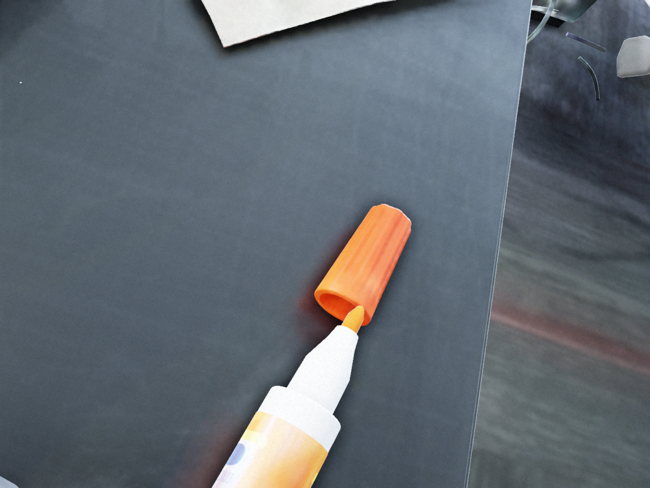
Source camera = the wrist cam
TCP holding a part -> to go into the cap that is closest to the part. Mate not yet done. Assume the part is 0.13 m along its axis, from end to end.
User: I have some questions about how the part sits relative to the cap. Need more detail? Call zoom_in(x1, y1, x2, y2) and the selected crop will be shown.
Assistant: zoom_in(300, 250, 460, 410)
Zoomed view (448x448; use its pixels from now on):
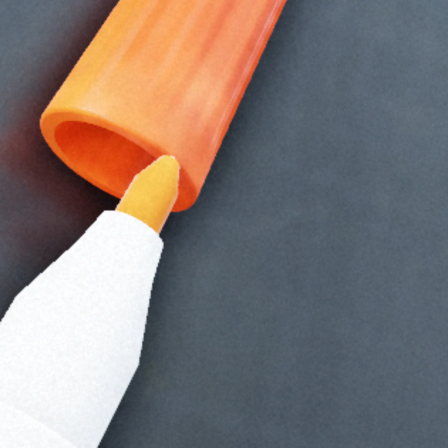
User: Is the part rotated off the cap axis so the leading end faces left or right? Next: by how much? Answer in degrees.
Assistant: 0 deg
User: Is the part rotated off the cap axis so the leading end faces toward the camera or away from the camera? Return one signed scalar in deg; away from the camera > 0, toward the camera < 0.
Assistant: 1
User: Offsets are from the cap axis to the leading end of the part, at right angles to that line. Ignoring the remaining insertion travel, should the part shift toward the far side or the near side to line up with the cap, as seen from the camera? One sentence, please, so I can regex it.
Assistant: It should shift toward the far side.
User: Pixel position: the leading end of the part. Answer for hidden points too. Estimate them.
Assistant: (173, 156)
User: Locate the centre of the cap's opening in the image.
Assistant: (115, 162)
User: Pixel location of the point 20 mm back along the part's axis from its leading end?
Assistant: (50, 378)
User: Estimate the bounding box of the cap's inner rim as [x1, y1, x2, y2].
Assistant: [54, 120, 177, 203]
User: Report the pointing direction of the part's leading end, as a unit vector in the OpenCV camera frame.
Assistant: [0.47, -0.76, 0.45]
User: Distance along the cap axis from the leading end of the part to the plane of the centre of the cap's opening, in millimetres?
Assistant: 0.1 mm
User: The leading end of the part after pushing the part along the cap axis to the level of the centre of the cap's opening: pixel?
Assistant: (174, 154)
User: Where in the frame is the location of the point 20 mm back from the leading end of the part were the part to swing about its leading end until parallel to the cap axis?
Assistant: (51, 379)
